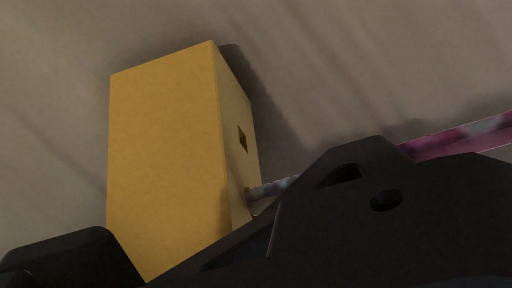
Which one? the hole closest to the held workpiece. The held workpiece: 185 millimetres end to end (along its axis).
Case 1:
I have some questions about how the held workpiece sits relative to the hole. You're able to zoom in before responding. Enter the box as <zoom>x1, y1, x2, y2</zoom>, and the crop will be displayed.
<zoom>180, 160, 280, 260</zoom>
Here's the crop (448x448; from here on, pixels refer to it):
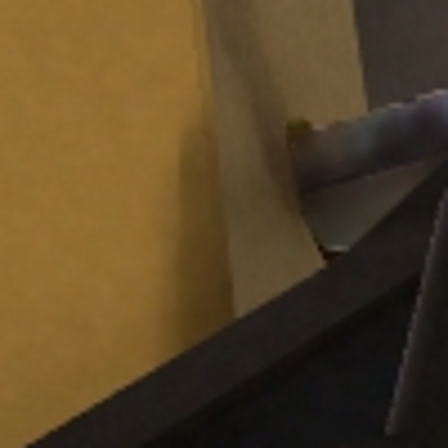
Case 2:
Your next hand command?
Swing the held workpiece's rear end 6° farther from the camera, pivoting on its leading end. Shift the held workpiece 5 mm farther from the camera. Then slide it straight in.
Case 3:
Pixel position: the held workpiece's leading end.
(313,193)
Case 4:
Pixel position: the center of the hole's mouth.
(317,191)
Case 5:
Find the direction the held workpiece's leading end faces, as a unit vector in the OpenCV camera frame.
[-0.90, 0.29, 0.32]
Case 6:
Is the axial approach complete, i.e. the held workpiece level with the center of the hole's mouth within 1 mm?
Yes
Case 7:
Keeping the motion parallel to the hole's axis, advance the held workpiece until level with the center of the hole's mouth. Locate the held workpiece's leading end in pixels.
(297,197)
